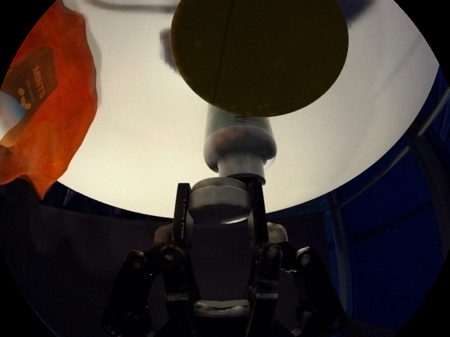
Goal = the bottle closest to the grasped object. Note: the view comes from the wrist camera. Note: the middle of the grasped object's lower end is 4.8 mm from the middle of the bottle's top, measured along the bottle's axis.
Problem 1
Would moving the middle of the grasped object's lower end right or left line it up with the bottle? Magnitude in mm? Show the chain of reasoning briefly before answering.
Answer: Leading end at (219,191), bottle at (242,184)
Gap along the axis ≈ 4.8 mm
Pushed straight on, it lands at (219,184)
Its miss has a component of 22.7 px left
Scale that way ≈ 1.49 px/mm
Offset = 22.7 / 1.49 = 15.2 mm
So: right, 15.2 mm
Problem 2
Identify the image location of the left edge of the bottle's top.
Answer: (218,185)
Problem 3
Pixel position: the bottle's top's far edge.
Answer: (241,193)
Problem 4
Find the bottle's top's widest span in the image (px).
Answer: 47 px
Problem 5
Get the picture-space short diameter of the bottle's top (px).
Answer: 21 px
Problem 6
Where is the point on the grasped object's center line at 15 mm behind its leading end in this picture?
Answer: (219,212)
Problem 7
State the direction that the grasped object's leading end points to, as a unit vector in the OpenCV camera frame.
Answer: [-0.03, -0.82, 0.57]
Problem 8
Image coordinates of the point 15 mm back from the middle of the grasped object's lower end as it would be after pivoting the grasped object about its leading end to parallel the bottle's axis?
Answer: (219,213)
